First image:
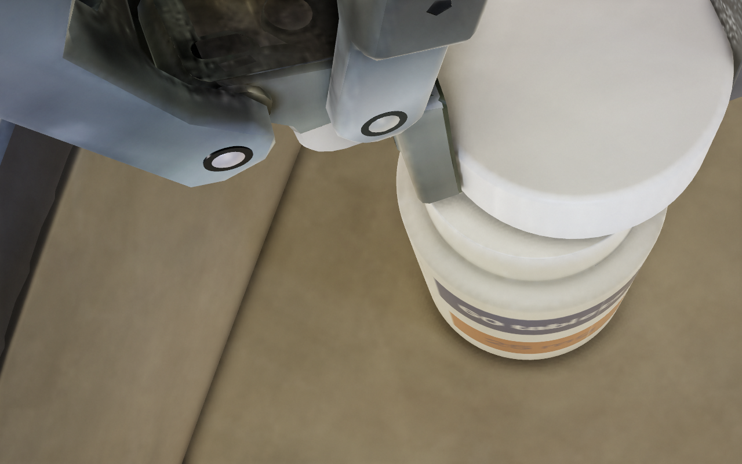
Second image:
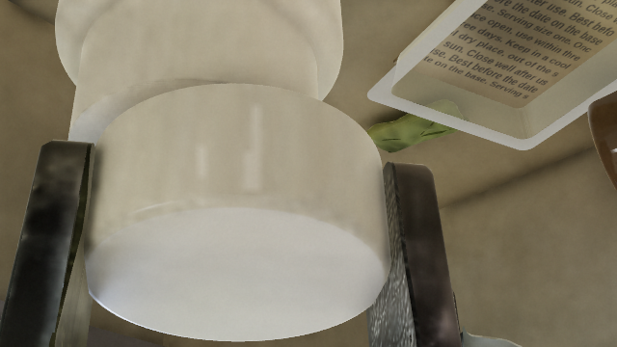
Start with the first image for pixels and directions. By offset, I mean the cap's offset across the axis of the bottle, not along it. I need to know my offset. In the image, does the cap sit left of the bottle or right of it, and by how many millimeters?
Right of it, 5 mm

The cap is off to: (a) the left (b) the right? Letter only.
b

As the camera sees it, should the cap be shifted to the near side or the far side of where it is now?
the near side

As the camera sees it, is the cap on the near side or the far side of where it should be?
the far side

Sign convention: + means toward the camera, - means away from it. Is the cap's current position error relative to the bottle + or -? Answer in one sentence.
The error is -.
